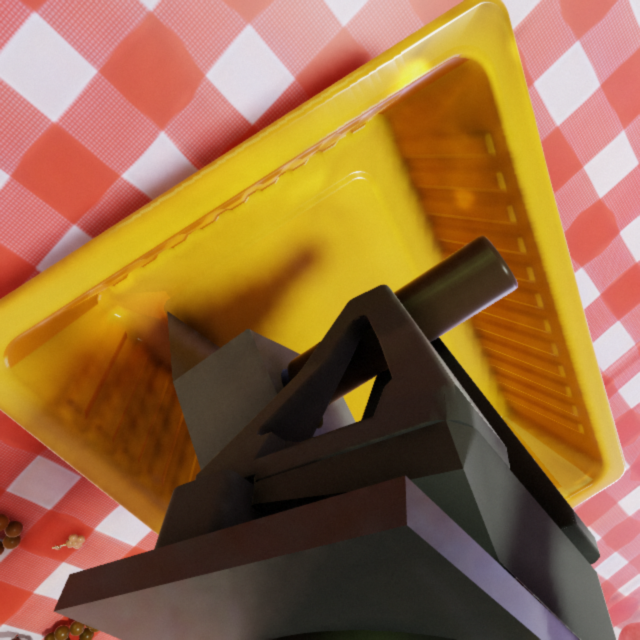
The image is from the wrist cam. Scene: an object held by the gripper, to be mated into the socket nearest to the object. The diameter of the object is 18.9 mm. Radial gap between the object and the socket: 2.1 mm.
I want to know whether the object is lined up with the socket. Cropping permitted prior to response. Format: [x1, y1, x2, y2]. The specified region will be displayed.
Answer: [160, 180, 490, 510]
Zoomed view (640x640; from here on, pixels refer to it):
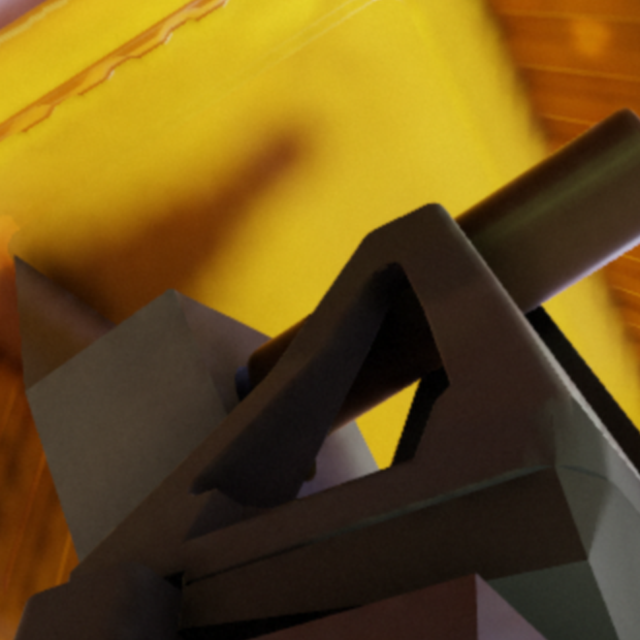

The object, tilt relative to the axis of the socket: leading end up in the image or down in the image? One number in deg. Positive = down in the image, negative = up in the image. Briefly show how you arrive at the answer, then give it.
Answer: Leading end at (278, 401)
50 mm back along its center line: (528, 240)
If it were straight, that would be at (527, 237)
The difference has a component of 3.4 px down in the image
At about 6.33 px/mm, that's 3.4 / 6.33 = 0.5 mm
Its back end leans asin(0.5 / 50) = 1° that way, so its leading end points up in the image
Answer: -1

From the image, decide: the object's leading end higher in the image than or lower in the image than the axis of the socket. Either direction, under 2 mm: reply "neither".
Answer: higher

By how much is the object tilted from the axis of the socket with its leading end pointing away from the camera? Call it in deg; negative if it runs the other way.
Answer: 2
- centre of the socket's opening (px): (276, 422)
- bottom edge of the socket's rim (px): (313, 479)
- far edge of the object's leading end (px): (294, 391)
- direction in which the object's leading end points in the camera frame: [-0.80, 0.54, 0.27]

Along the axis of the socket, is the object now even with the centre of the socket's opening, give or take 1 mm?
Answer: no
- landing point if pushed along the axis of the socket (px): (264, 410)
